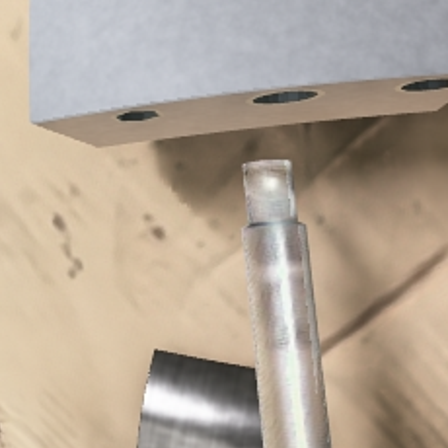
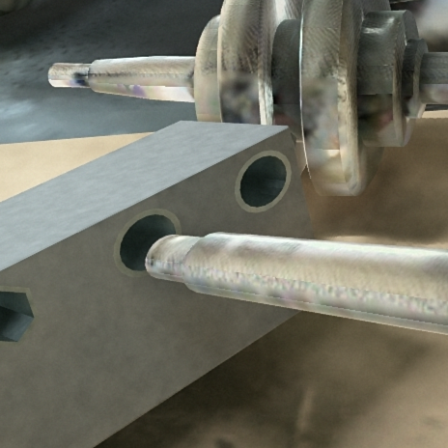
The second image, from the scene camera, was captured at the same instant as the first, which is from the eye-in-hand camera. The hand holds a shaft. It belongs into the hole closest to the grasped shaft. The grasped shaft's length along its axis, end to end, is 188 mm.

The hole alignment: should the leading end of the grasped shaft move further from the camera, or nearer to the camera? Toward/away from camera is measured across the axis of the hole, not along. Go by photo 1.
further
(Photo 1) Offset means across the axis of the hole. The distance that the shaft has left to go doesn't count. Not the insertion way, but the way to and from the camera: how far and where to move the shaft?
2 mm farther from the camera
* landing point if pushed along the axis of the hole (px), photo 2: (124, 247)
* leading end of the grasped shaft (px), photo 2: (166, 256)
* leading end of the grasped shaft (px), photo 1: (266, 162)
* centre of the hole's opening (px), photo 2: (148, 242)
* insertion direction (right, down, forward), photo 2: [-0.66, -0.13, 0.74]
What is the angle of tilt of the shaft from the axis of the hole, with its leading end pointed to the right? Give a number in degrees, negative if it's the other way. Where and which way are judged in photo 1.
0
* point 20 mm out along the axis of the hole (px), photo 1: (293, 173)
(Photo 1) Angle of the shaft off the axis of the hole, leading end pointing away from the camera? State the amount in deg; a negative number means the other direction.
+4
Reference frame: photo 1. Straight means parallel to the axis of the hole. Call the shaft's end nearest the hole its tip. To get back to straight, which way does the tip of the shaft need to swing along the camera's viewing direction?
Toward the camera
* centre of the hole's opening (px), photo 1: (285, 97)
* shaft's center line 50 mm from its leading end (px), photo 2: (324, 275)
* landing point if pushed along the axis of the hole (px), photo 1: (259, 98)
